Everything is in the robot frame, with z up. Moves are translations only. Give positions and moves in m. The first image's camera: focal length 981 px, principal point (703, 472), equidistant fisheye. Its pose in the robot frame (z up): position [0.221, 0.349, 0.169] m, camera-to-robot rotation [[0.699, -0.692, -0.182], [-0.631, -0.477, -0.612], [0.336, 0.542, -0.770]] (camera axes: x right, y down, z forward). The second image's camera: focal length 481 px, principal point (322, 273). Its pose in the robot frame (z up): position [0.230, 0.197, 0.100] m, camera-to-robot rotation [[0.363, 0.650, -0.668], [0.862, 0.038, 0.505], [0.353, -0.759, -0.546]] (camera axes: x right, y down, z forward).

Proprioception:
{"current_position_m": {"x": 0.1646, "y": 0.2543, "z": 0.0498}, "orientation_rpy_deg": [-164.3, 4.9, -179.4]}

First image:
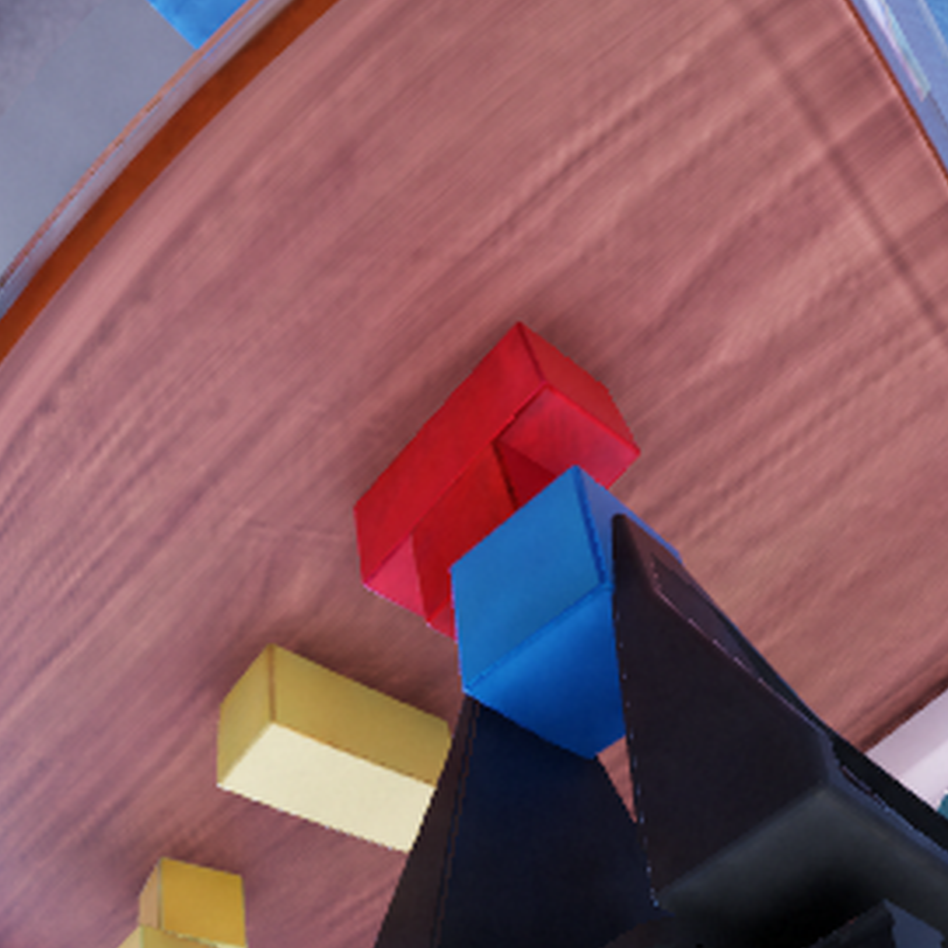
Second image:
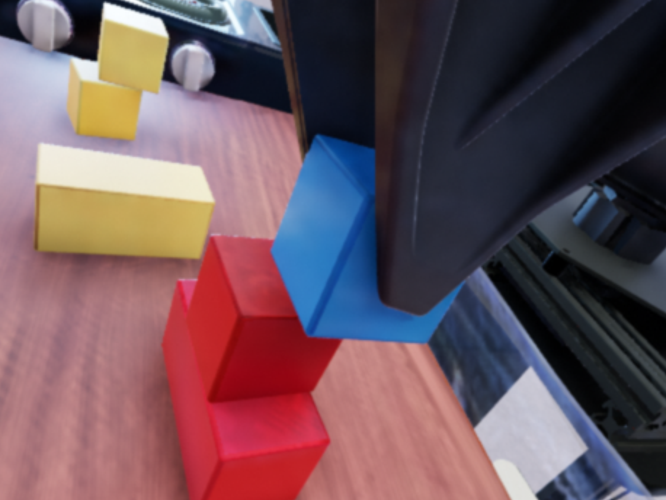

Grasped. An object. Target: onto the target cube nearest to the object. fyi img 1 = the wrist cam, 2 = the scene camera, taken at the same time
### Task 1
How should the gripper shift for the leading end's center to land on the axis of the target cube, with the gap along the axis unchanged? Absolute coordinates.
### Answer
{"x": 0.1496, "y": 0.2468, "z": 0.0498}
